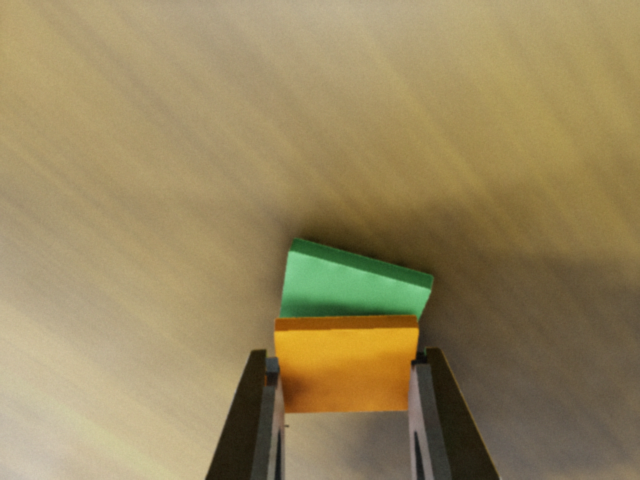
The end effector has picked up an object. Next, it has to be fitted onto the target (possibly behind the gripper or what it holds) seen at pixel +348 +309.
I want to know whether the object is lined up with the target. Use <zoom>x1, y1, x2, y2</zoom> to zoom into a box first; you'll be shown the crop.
<zoom>190, 180, 490, 480</zoom>
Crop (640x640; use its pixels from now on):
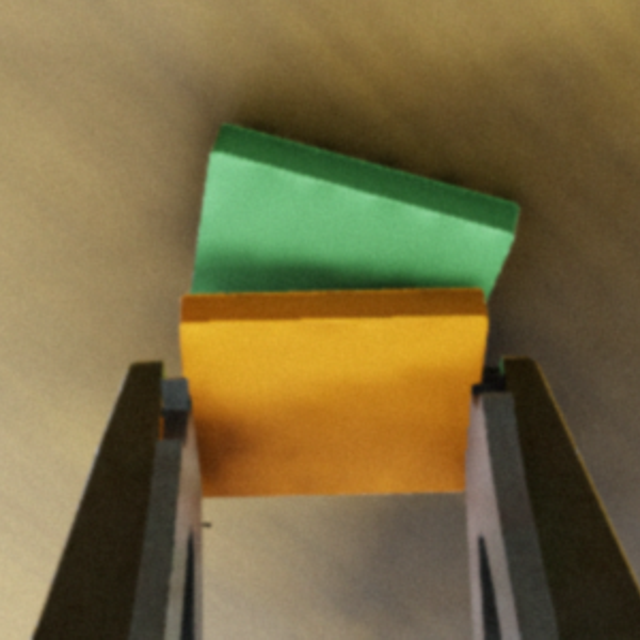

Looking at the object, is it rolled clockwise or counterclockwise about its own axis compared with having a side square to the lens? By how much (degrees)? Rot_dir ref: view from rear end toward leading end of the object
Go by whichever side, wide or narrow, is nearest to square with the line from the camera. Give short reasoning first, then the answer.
Across its leading end, its midline runs from (186, 386) to (473, 379)
Square to the camera, that would run from (186, 390) to (473, 374)
So it's rolled about 3° clockwise
Answer: Clockwise, 3°

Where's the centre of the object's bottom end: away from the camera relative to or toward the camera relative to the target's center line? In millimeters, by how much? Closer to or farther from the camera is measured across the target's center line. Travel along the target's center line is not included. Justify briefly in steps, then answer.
Leading end at (330, 382), target at (338, 275)
Gap along the axis ≈ 5.6 mm
Pushed straight on, it lands at (344, 327)
Its miss has a component of 48.8 px away from the camera
Scale that way ≈ 6.01 px/mm
Offset = 48.8 / 6.01 = 8.1 mm
Answer: Away, 8.1 mm

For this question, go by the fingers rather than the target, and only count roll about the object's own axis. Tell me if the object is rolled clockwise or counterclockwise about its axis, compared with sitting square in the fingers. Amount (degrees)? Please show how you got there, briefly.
Across its leading end, its midline runs from (186, 386) to (473, 379)
Square in the fingers, that would run from (186, 388) to (473, 377)
So it's rolled about 2° clockwise
Answer: Clockwise, 2°

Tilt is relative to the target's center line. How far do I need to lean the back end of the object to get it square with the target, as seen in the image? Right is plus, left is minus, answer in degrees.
-14°

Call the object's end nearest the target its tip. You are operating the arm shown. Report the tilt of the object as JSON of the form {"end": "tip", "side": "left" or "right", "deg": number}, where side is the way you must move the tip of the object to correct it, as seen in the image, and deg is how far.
{"end": "tip", "side": "right", "deg": 14}

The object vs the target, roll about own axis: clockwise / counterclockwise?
Counterclockwise

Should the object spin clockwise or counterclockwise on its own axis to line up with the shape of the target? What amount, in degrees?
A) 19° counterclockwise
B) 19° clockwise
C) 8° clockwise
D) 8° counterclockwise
C

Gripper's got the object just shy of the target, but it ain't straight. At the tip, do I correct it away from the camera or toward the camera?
Toward

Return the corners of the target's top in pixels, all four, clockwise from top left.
(208, 151), (517, 237), (452, 383), (186, 308)

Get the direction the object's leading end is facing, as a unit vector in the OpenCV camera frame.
[-0.02, -0.70, 0.72]

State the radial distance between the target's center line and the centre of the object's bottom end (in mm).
8.3 mm
